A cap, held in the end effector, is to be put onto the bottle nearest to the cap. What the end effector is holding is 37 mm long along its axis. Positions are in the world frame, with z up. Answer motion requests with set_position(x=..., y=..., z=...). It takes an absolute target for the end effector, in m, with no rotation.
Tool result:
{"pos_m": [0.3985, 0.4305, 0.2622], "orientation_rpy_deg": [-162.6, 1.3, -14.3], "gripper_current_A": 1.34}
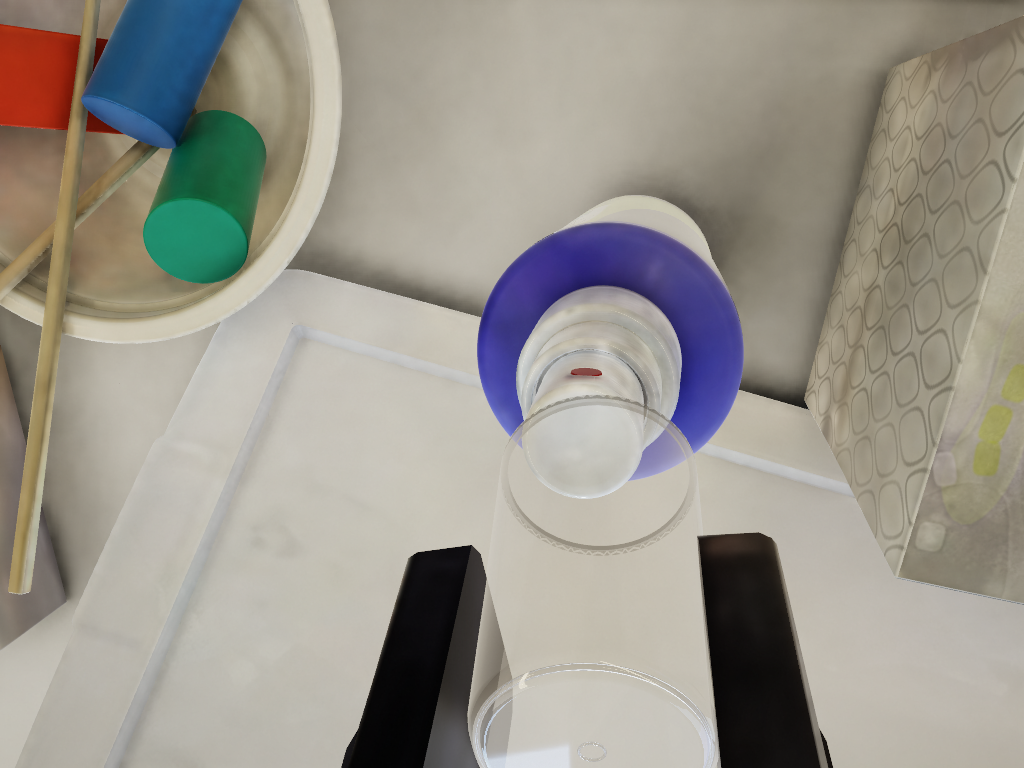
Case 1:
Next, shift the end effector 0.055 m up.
set_position(x=0.3985, y=0.4305, z=0.3172)

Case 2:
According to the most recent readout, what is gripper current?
1.34 A
